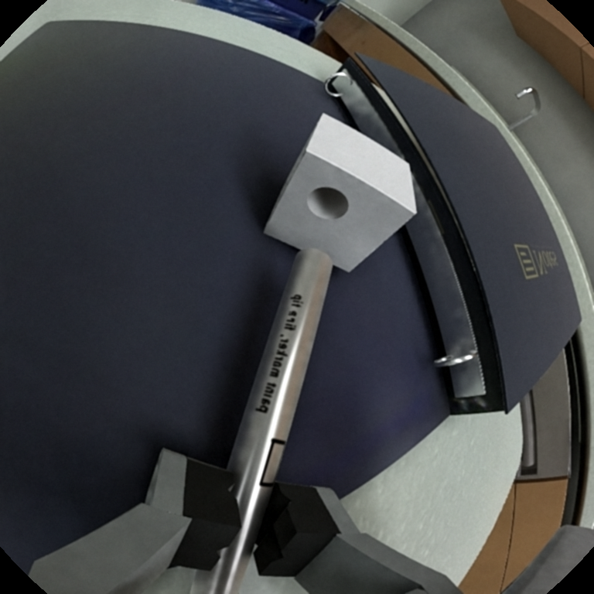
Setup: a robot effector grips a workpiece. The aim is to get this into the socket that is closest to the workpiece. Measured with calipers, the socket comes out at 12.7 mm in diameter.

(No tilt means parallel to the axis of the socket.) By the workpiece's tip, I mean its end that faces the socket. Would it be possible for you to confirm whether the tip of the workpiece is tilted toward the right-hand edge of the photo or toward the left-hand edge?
It is tilted toward the right-hand edge.

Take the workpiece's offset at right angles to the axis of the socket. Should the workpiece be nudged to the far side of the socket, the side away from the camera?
No

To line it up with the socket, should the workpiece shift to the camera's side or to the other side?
the camera's side
